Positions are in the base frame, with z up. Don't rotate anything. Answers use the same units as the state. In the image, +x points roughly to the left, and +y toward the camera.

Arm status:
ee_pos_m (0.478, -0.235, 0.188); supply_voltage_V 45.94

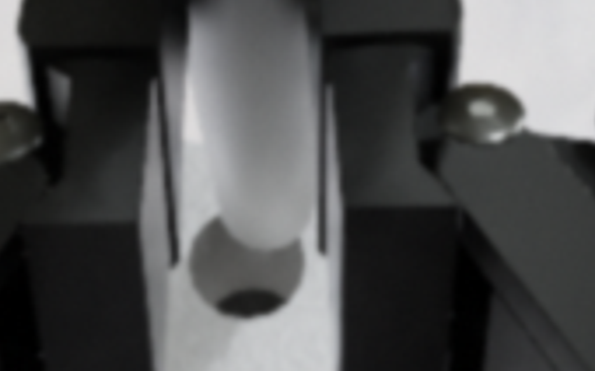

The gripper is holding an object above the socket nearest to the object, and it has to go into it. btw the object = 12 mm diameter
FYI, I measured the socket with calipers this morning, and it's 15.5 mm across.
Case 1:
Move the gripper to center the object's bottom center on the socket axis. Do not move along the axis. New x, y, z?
(0.481, -0.232, 0.188)
